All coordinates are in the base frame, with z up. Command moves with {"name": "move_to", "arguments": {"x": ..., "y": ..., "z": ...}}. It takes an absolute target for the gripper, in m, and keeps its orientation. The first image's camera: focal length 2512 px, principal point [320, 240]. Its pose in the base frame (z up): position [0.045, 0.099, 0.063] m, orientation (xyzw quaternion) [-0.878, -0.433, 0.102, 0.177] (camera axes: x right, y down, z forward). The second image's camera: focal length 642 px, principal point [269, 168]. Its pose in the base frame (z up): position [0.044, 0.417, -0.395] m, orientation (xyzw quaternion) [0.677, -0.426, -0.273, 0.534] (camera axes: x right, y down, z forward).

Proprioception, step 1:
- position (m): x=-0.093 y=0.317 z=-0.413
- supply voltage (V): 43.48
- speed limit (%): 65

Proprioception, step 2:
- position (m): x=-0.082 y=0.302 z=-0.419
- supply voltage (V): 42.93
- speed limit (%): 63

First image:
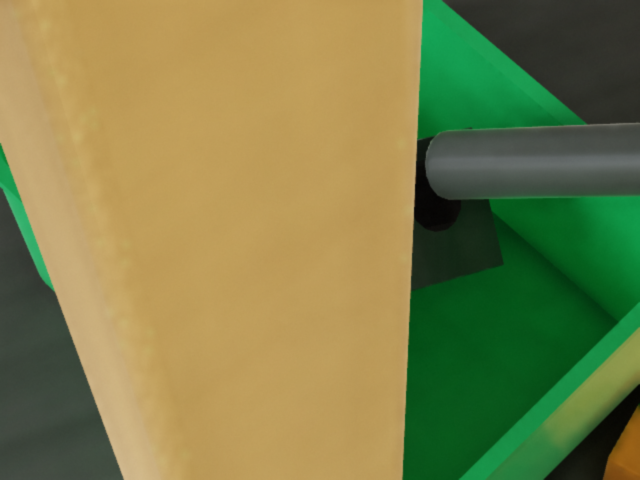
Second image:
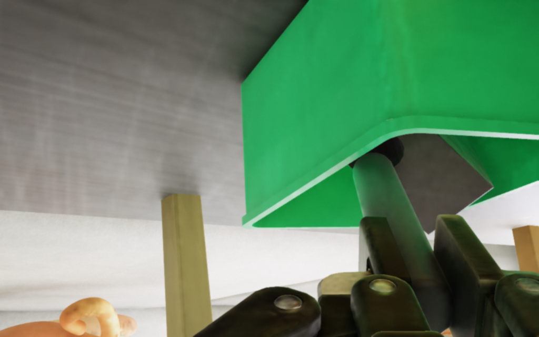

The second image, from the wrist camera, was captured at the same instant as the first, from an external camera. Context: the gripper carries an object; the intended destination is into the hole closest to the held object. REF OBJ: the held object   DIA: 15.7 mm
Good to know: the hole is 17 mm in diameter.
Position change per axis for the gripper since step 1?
x=0.011 y=-0.015 z=-0.006
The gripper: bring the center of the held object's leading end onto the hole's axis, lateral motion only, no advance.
{"name": "move_to", "arguments": {"x": -0.077, "y": 0.300, "z": -0.422}}
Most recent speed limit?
63%
